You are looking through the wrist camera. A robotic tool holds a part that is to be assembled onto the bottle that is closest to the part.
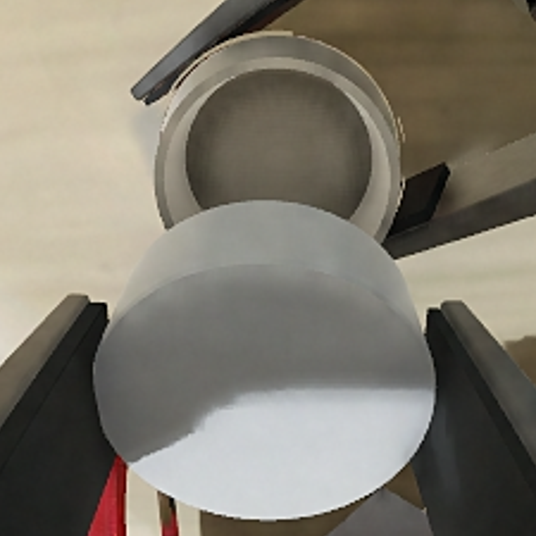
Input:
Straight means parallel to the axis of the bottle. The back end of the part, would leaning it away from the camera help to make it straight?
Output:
No
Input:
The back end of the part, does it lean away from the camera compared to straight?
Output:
Yes
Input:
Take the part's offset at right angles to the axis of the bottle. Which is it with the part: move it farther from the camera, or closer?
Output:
Move it closer to the camera, 25 mm.
